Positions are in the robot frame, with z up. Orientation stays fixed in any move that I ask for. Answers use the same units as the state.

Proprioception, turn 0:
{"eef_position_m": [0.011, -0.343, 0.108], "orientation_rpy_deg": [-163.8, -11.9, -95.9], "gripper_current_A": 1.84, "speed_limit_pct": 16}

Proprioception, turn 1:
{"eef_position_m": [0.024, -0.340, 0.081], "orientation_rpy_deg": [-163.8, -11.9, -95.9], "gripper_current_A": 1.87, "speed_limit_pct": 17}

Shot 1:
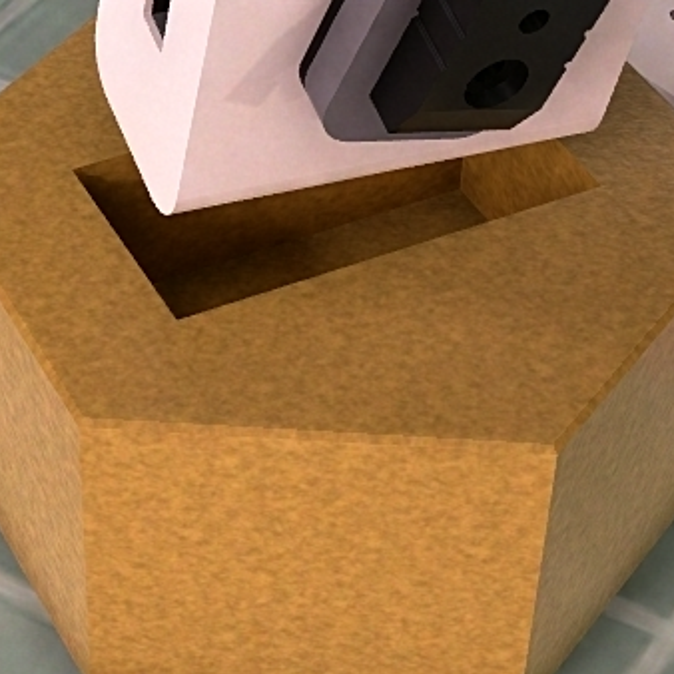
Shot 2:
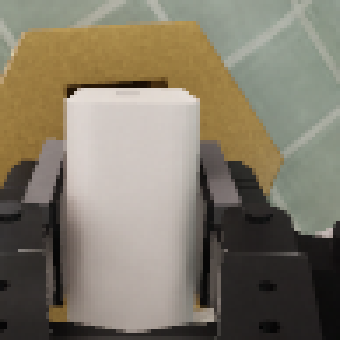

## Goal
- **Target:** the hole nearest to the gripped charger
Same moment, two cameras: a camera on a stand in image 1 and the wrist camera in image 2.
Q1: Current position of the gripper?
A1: [0.024, -0.340, 0.081]
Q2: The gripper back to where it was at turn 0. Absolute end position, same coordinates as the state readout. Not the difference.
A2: [0.011, -0.343, 0.108]
